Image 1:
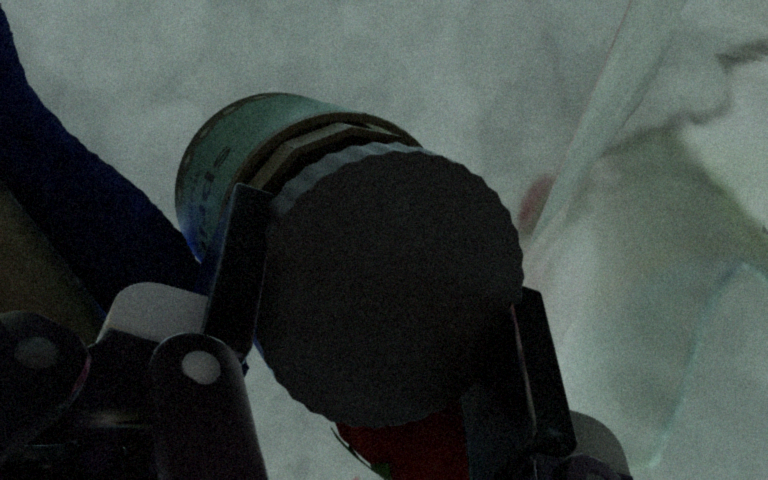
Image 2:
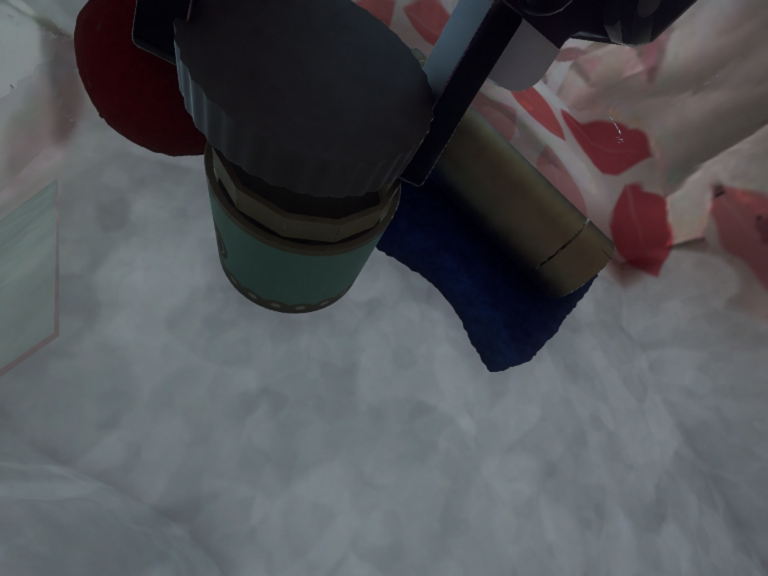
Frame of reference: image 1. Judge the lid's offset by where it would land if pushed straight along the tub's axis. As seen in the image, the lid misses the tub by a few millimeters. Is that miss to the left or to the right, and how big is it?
To the right, 1.1 mm
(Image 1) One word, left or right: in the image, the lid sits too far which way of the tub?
right
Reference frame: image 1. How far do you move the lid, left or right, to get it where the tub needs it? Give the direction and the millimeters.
1.1 mm left
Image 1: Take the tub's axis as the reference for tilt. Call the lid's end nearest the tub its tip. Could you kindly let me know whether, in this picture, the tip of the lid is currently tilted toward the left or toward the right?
The tip is tilted toward the right.
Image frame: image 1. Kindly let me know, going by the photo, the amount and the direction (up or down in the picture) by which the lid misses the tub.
Down, 4.8 mm
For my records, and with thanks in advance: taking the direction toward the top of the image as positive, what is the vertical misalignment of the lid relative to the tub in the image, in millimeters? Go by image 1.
-4.8 mm
